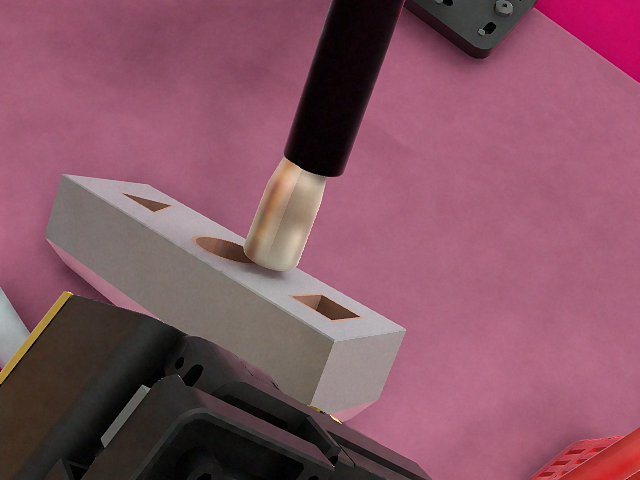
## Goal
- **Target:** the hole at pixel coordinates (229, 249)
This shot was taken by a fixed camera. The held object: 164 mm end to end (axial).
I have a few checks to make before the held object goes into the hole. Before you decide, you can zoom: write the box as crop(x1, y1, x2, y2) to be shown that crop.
crop(180, 80, 470, 370)
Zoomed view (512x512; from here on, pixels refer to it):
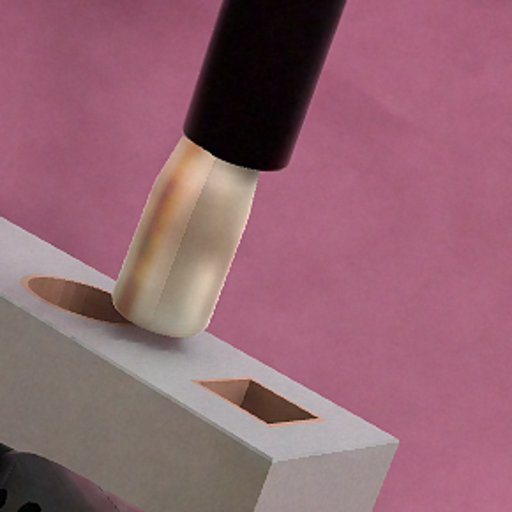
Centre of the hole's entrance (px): (86, 300)
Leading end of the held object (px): (158, 314)
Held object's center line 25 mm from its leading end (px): (191, 218)
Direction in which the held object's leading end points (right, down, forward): [-0.32, 0.86, 0.41]
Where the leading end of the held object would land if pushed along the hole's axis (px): (152, 333)
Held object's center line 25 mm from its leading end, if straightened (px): (194, 212)
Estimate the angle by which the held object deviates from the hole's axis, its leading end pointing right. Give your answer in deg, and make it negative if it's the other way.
1
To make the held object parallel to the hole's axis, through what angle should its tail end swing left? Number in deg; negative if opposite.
-1
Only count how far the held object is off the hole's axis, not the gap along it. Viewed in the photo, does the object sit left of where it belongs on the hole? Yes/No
No
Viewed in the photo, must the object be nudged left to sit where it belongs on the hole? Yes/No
Yes
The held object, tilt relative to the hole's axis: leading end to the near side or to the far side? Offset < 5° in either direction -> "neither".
Far side
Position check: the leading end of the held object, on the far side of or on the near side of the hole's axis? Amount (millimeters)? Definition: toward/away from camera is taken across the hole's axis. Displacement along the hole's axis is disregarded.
9.7 mm to the near side
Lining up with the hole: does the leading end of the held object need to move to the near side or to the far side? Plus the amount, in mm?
9.7 mm to the far side
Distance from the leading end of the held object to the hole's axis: 19.5 mm
